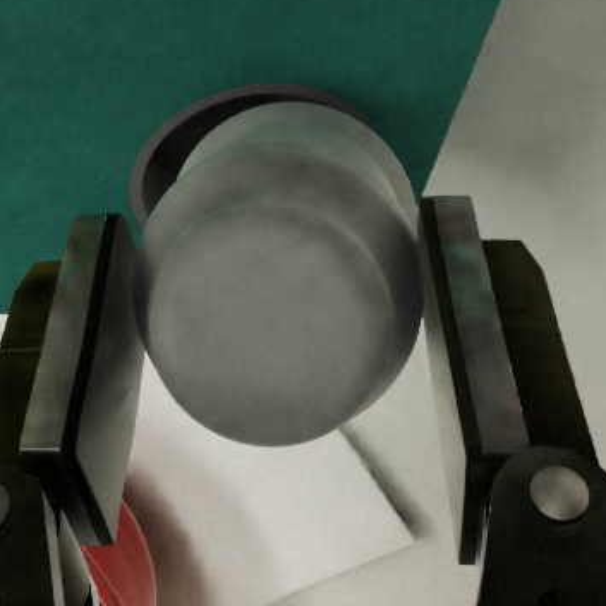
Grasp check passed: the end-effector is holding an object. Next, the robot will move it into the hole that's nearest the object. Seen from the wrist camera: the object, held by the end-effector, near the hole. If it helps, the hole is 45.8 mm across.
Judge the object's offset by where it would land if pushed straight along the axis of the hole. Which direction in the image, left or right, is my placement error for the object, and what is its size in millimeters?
Right, 4.6 mm

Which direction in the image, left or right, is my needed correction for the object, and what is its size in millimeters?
Left, 4.6 mm

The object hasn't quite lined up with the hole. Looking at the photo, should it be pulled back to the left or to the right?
It should be pulled back to the left.

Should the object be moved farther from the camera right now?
Yes

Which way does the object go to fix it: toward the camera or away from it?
Away from the camera, 4.5 mm.

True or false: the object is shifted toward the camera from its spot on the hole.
True

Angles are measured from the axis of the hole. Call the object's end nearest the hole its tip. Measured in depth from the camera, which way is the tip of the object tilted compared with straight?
Away from the camera

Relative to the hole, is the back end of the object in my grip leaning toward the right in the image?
No

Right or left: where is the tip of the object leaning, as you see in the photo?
right
